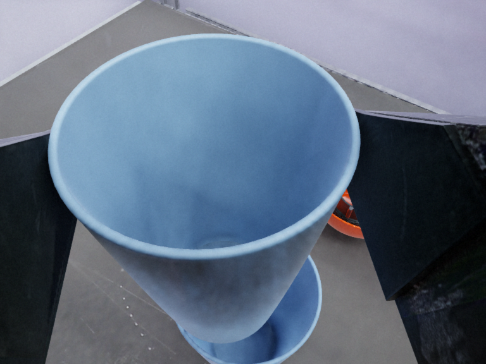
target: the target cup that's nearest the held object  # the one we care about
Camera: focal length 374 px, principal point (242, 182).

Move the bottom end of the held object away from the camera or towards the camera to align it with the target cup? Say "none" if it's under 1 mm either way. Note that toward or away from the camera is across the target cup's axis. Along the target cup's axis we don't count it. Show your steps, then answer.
Lower end at (223, 286), target cup at (246, 285)
Gap along the axis ≈ 19.5 mm
Pushed straight in, it lands at (224, 299)
Its miss has a component of 13.9 px towards the camera
Scale that way ≈ 1.74 px/mm
Offset = 13.9 / 1.74 = 8.0 mm
Final answer: Away
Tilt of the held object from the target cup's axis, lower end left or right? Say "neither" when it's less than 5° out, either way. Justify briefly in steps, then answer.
Lower end at (223, 286)
50 mm back along its center line: (218, 241)
If it were straight, that would be at (219, 241)
The difference has a component of 0.4 px left
At about 2.47 px/mm, that's 0.4 / 2.47 = 0.2 mm
Its top leans asin(0.2 / 50) = 0° that way
Final answer: neither
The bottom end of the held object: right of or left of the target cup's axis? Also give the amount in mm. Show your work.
Lower end at (223, 286), target cup at (246, 285)
Gap along the axis ≈ 19.5 mm
Pushed straight in, it lands at (224, 299)
Its miss has a component of 22.2 px left
Scale that way ≈ 1.78 px/mm
Offset = 22.2 / 1.78 = 12.5 mm
Final answer: Left, 12.5 mm
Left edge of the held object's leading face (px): (169, 288)
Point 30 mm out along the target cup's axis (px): (247, 263)
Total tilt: 0°
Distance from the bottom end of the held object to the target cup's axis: 14.8 mm
